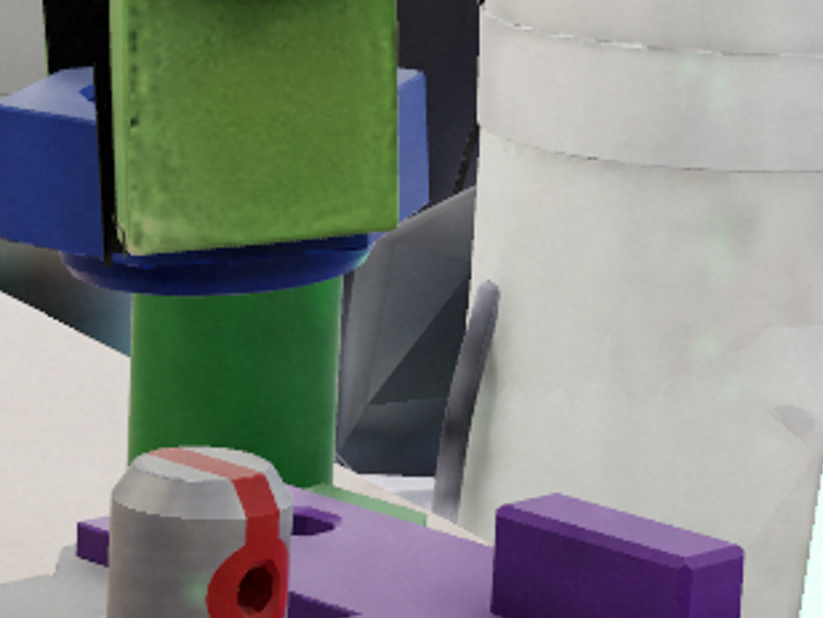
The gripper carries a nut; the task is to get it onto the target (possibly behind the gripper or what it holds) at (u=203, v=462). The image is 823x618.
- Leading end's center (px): (218, 264)
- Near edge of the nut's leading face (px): (217, 299)
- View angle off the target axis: 76 degrees
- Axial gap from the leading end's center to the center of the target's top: 1.60 cm
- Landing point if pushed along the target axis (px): (211, 437)
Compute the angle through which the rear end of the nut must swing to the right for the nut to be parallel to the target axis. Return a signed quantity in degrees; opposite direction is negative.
5
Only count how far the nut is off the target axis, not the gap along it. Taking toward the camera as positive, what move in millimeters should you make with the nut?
9.2 mm
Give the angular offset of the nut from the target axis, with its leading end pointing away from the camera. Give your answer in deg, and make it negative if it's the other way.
1
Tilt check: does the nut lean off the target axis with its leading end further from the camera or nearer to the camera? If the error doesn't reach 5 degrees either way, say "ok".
ok
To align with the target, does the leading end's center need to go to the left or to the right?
Left
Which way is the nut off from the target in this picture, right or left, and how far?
Right, 0.7 mm
